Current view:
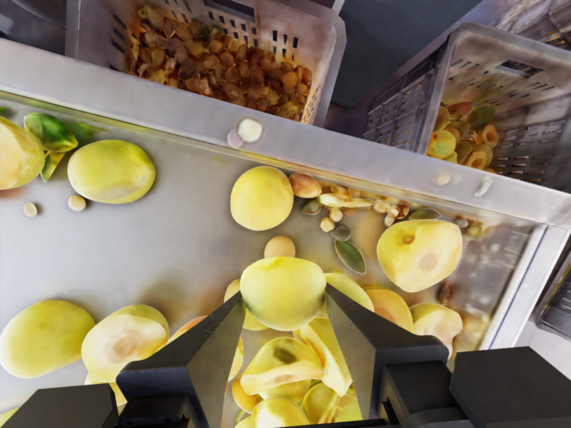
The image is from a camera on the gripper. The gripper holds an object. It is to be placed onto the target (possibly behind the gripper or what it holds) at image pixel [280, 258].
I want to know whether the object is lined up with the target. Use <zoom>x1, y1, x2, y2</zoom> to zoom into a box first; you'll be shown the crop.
<zoom>210, 220, 340, 350</zoom>
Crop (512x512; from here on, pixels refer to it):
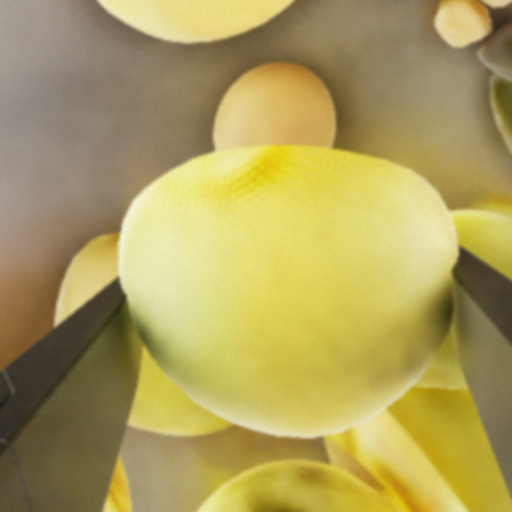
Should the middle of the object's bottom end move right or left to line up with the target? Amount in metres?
Right, 0.0024 m
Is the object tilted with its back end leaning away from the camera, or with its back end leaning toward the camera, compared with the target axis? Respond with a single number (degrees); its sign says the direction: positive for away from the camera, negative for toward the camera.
19
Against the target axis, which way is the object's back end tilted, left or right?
Left
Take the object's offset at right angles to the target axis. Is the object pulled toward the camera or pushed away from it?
pushed
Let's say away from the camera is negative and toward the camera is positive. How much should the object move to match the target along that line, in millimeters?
+6.6 mm
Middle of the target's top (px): (279, 150)
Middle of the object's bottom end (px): (287, 252)
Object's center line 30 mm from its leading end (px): (293, 403)
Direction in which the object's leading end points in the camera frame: [-0.05, -0.50, 0.86]
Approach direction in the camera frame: [-0.10, -0.18, 0.98]
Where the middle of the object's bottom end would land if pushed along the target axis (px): (274, 178)
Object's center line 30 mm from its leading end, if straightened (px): (304, 354)
